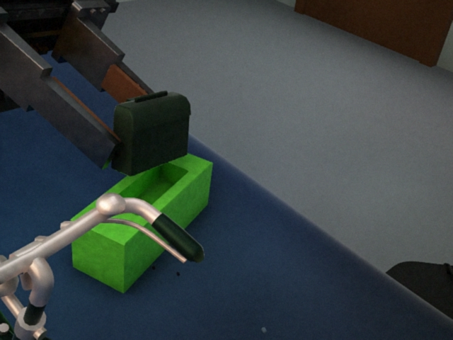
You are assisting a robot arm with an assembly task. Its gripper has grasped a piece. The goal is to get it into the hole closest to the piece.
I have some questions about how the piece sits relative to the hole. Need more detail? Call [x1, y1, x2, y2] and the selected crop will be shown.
[40, 60, 250, 270]
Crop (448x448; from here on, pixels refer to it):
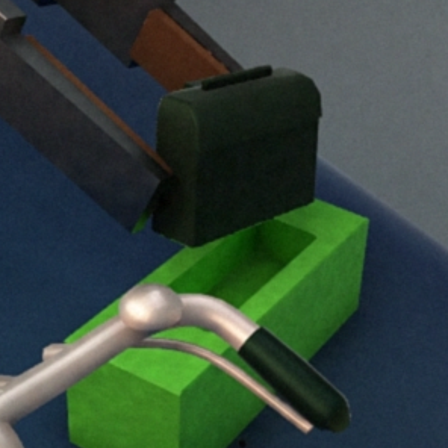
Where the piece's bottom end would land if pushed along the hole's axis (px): (234, 257)
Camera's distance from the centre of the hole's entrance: 26.6 cm
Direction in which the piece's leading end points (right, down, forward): [-0.12, 0.91, 0.40]
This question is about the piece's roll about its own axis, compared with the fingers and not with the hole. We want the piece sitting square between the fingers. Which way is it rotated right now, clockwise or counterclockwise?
Right now it's rotated clockwise, by 7°.
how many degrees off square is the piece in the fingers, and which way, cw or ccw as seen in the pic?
7° cw
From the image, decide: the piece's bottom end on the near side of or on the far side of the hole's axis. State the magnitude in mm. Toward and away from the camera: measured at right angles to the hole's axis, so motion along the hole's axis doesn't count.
Far side, 4.3 mm
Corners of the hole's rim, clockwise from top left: (143, 304), (258, 212), (319, 236), (210, 334)
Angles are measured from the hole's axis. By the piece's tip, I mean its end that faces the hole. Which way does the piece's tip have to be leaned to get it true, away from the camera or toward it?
Away
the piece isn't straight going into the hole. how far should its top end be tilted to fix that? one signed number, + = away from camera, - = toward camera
-10°
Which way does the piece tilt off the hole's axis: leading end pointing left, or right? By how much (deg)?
Left, 1°
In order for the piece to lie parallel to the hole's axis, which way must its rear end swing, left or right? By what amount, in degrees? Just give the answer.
Left, 1°
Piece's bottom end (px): (236, 216)
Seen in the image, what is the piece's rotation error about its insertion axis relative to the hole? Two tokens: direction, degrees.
clockwise 9
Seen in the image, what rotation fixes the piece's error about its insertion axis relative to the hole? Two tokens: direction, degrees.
anticlockwise 9
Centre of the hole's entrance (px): (236, 268)
